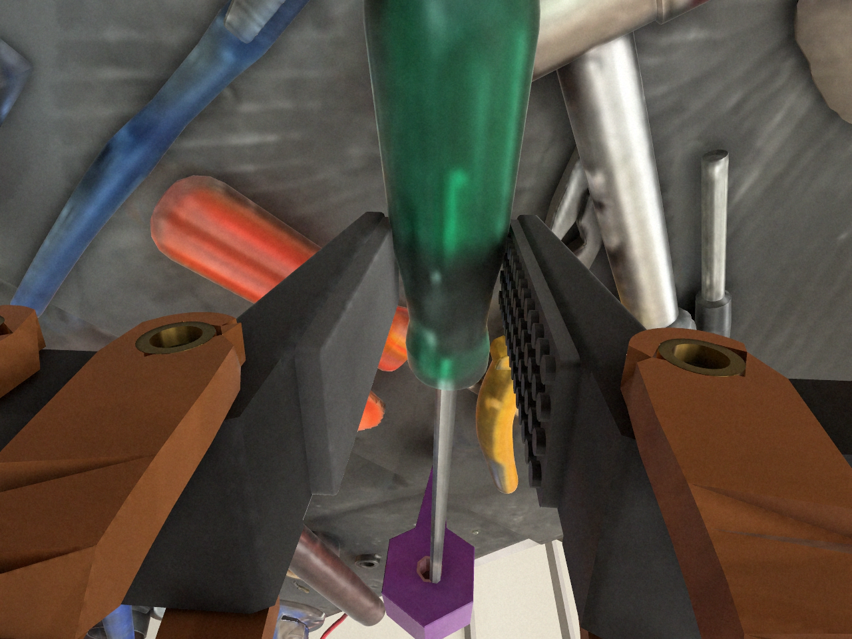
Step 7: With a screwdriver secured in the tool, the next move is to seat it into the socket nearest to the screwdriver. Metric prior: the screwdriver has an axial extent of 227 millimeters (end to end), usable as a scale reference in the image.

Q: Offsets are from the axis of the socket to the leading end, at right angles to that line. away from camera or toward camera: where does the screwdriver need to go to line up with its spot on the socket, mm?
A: away from camera, 4.8 mm
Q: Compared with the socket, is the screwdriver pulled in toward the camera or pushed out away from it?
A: Pulled in
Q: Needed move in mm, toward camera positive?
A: -4.8 mm
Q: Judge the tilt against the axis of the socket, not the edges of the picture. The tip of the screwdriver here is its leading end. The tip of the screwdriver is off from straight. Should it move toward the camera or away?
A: away
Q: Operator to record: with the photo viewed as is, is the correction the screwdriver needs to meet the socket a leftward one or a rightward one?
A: Leftward
